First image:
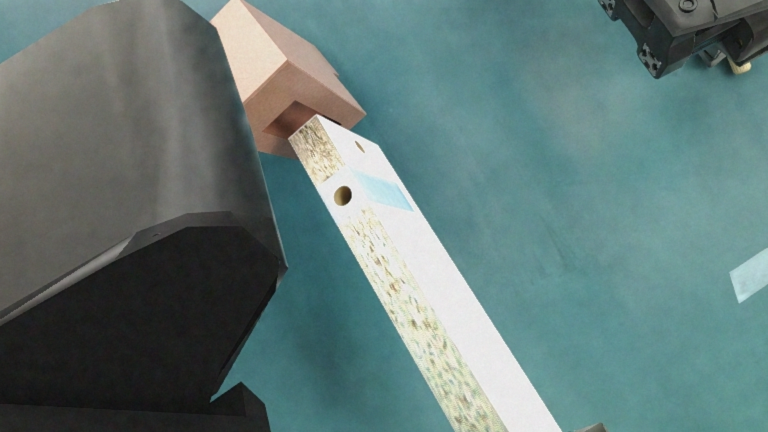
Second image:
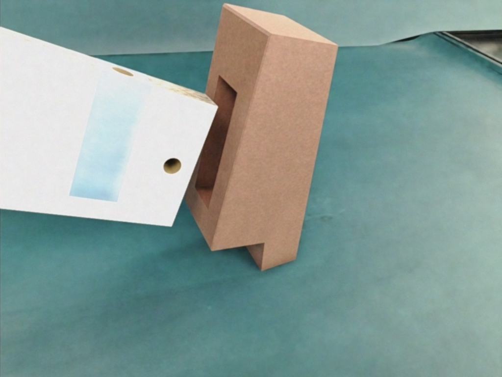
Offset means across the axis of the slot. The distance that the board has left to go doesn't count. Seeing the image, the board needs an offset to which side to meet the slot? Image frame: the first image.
The left
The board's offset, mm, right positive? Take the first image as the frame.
6 mm
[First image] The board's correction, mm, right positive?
-6 mm
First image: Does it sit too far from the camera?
Yes.
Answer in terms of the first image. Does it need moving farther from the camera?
No.
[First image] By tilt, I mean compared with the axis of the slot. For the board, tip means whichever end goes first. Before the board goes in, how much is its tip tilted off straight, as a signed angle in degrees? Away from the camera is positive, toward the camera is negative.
+11°
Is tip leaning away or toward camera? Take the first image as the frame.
away
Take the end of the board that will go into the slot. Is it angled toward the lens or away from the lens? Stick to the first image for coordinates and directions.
Away from the lens
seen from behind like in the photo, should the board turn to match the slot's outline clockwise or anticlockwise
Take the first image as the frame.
clockwise
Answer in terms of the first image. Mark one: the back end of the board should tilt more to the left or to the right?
right
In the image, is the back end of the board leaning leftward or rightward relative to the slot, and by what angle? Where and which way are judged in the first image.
Leftward, 7°
